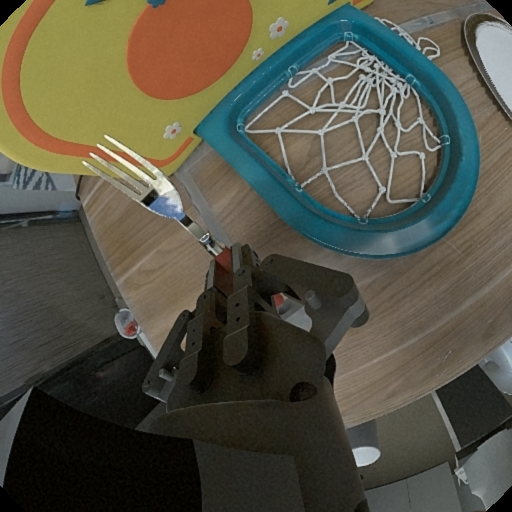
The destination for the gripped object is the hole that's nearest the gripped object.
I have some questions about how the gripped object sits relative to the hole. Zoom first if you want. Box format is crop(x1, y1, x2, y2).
crop(250, 260, 350, 360)
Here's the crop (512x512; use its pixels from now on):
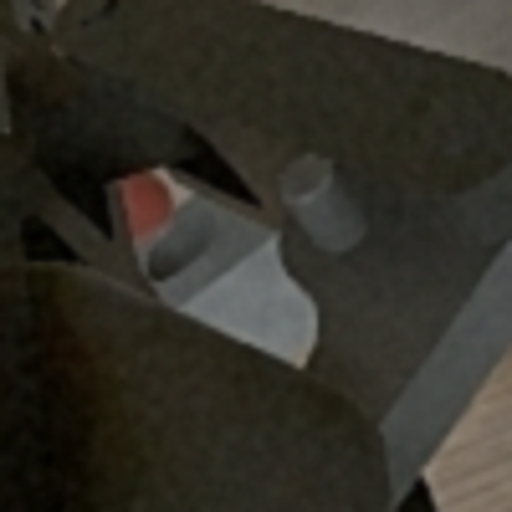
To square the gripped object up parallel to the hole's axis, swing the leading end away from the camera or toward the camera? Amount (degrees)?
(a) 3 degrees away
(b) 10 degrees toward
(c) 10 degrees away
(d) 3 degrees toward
b
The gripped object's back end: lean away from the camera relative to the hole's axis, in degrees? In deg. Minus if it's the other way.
-10
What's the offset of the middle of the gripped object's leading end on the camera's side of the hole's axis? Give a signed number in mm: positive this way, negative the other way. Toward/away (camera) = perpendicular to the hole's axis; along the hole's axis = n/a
10.1
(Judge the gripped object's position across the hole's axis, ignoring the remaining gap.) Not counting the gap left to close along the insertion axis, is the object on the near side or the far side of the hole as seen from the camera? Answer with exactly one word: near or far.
near
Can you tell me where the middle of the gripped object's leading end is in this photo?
(145, 226)
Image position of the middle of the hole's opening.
(181, 246)
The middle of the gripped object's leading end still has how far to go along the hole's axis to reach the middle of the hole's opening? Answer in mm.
19.2 mm
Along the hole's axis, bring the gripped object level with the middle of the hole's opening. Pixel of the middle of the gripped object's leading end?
(205, 270)
